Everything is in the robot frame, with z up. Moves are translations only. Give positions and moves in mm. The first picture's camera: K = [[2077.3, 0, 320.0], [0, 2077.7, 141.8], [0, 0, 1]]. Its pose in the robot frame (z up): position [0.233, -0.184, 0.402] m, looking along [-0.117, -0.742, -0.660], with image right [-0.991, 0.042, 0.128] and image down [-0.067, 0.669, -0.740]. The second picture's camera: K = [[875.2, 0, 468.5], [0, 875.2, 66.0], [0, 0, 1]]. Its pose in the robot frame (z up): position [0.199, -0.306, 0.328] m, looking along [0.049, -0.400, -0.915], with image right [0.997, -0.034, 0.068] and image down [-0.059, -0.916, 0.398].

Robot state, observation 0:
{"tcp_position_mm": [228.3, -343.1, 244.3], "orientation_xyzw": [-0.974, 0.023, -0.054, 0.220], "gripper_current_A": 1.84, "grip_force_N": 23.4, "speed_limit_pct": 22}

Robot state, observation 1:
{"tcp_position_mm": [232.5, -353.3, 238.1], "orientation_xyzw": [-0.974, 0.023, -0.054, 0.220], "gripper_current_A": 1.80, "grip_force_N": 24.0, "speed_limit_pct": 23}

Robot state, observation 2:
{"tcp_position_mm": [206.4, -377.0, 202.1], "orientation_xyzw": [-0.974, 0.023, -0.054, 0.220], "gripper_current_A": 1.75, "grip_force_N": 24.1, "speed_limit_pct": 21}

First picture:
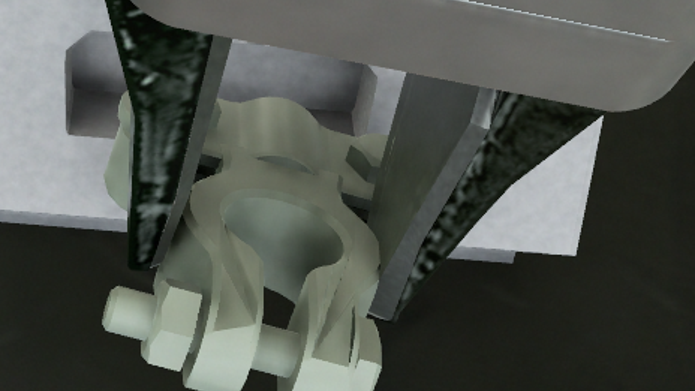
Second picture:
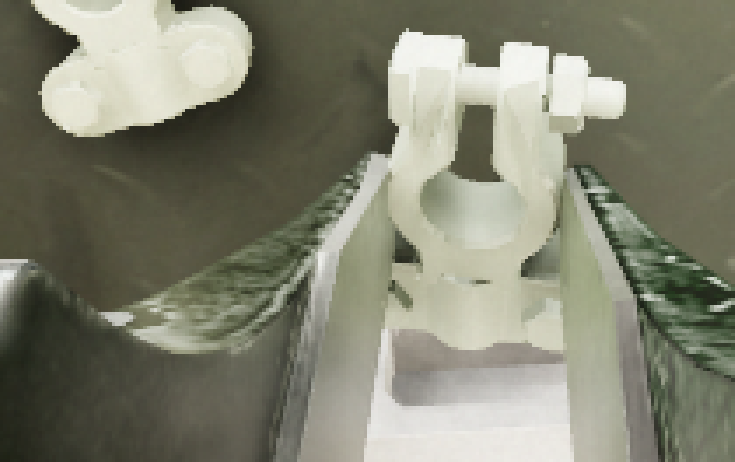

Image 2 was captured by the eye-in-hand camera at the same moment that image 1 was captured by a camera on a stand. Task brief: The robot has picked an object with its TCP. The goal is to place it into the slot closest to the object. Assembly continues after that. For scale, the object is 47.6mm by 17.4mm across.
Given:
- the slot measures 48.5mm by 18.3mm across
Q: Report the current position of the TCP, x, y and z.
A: [206.4, -377.0, 202.1]

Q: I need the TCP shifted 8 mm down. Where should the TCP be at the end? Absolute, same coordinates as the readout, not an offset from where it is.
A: [206.4, -377.0, 194.1]

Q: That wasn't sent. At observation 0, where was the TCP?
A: [228.3, -343.1, 244.3]
